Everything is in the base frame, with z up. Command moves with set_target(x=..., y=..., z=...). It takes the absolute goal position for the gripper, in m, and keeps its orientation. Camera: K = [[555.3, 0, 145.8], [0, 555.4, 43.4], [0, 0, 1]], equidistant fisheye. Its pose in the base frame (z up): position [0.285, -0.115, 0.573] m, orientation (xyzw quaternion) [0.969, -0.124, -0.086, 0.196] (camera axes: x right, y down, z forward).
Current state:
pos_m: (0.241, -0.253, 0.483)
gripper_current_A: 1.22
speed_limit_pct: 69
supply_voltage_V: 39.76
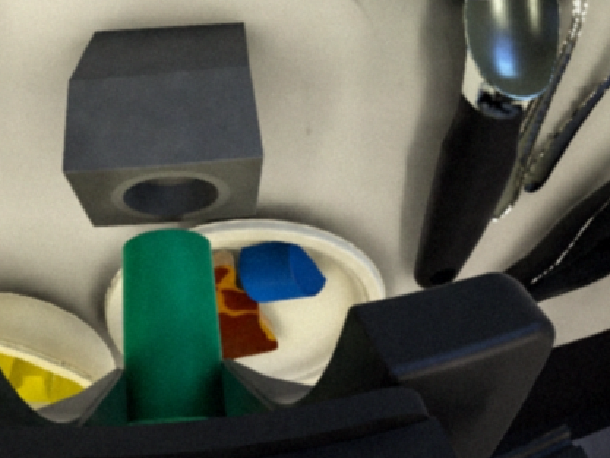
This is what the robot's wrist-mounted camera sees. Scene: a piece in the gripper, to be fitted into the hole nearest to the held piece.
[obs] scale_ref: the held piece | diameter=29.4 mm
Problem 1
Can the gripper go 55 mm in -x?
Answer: set_target(x=0.186, y=-0.253, z=0.483)

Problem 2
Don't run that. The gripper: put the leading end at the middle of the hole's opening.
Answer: set_target(x=0.246, y=-0.238, z=0.475)

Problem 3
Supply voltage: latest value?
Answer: 39.76 V
